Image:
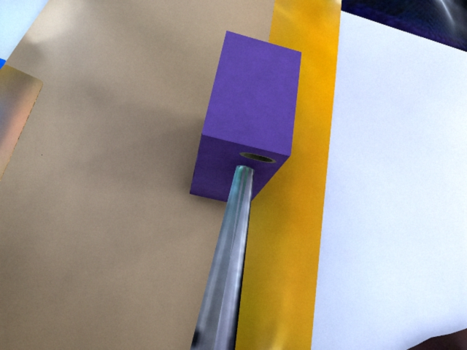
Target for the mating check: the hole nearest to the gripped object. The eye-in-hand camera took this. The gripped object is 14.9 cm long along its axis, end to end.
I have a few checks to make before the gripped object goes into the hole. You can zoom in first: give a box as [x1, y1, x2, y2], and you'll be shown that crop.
[170, 120, 320, 270]
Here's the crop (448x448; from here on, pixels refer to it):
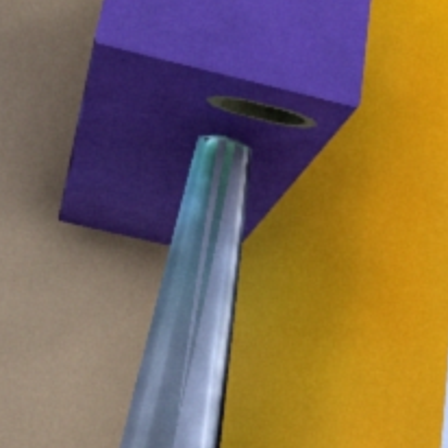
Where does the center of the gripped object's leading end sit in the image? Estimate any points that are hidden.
[226, 138]
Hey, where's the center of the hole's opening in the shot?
[262, 112]
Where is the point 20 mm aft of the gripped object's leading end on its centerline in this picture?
[201, 274]
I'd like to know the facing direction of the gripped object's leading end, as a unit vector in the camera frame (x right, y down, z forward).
[0.18, -0.90, 0.40]
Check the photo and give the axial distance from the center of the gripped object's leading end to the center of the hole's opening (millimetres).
2
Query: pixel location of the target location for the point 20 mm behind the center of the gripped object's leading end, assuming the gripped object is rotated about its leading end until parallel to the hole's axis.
[203, 274]
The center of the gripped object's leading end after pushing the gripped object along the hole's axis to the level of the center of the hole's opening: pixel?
[228, 127]
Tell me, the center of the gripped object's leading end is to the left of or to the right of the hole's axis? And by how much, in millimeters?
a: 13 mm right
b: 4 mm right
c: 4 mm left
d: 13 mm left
c
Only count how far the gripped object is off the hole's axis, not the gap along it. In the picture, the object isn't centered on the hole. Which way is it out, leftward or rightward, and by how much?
Leftward, 4 mm
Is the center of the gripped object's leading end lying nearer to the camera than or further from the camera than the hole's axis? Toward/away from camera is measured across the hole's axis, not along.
Further
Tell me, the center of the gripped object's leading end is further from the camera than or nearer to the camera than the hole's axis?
Further
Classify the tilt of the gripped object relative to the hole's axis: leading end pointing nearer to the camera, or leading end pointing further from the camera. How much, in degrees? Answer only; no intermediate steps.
0°
